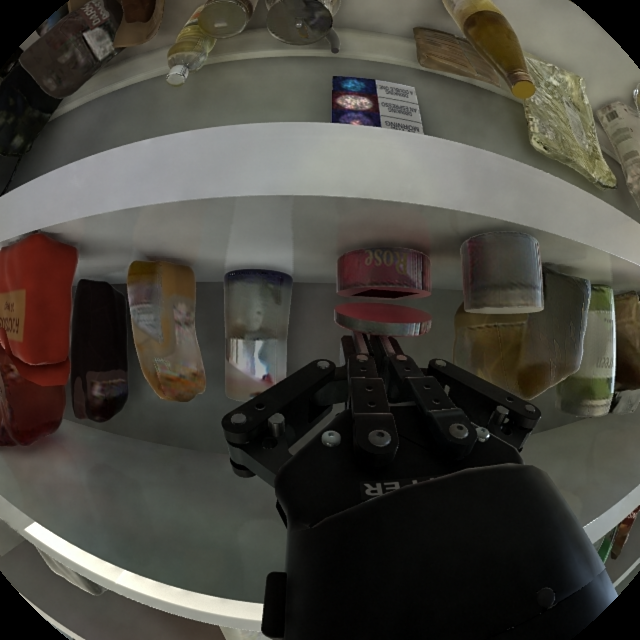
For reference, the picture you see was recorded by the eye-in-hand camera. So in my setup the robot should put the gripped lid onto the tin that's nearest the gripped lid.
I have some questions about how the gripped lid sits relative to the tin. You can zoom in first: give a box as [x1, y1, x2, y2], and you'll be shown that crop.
[270, 180, 470, 380]
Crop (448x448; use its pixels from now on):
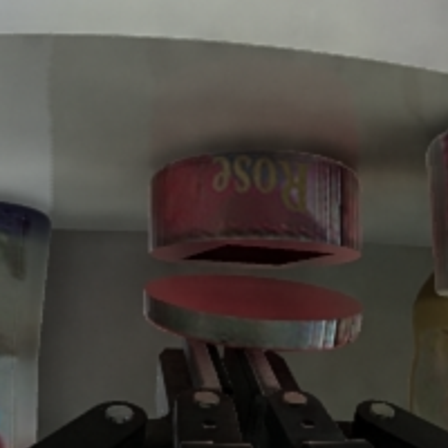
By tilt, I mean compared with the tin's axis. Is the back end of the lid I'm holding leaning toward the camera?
No.
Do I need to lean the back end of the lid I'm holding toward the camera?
Yes.
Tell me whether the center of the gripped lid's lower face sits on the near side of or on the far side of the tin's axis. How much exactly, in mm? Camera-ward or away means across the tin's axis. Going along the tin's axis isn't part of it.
Can't tell exactly from this view: somewhere between 11.0 mm to the near side and 11.0 mm to the far side. I'd look again from closer, or from another side.
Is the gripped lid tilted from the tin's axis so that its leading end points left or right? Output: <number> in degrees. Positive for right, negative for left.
+5
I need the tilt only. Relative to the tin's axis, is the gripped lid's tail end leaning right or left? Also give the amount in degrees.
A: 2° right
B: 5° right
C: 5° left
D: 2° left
C
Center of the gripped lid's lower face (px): (254, 294)
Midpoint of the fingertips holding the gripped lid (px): (214, 364)
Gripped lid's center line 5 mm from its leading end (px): (252, 310)
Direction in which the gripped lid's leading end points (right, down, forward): [0.04, -0.97, -0.23]
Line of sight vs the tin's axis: 82°
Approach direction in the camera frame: [0.02, -1.00, 0.04]
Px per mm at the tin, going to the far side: 0.4
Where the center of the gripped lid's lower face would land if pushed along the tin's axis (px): (254, 253)
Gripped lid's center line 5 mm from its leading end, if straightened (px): (253, 310)
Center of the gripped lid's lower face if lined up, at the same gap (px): (255, 295)
